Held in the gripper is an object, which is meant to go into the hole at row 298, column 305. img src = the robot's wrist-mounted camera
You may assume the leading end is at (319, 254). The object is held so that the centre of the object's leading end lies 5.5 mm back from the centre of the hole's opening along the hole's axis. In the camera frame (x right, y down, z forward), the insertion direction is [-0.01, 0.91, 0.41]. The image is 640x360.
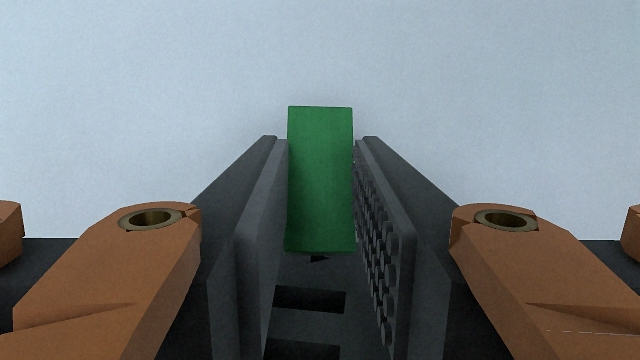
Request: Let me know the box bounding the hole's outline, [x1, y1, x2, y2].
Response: [263, 284, 346, 314]

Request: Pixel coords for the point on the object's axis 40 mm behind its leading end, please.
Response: (319, 119)

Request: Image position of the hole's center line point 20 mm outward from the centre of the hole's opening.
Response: (305, 229)

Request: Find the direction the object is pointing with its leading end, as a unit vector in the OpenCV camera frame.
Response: [0.00, 0.95, -0.30]

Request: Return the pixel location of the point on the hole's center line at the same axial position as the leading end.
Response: (305, 280)

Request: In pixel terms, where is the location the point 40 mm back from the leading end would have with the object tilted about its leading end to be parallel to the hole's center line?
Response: (321, 107)

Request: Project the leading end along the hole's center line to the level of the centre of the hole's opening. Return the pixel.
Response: (319, 270)

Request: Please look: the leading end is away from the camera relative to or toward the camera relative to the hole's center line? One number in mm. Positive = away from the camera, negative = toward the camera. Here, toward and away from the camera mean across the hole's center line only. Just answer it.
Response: 11

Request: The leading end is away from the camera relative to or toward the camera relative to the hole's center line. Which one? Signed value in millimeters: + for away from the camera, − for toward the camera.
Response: 11

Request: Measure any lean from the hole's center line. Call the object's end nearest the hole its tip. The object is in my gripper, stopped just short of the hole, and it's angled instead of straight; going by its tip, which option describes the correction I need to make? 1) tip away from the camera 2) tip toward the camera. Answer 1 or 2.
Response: 1

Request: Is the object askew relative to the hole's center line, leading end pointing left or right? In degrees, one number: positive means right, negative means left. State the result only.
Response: -0.1

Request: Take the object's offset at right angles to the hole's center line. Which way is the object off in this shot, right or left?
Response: It's off to the right.

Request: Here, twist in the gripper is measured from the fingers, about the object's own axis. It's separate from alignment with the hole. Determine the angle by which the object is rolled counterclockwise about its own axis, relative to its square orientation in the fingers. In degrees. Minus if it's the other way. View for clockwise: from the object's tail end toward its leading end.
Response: 2.3

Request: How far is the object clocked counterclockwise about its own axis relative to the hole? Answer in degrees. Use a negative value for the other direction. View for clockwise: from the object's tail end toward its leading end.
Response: 10.2

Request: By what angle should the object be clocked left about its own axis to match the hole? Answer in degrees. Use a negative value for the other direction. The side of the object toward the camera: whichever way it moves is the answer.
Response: 10.2
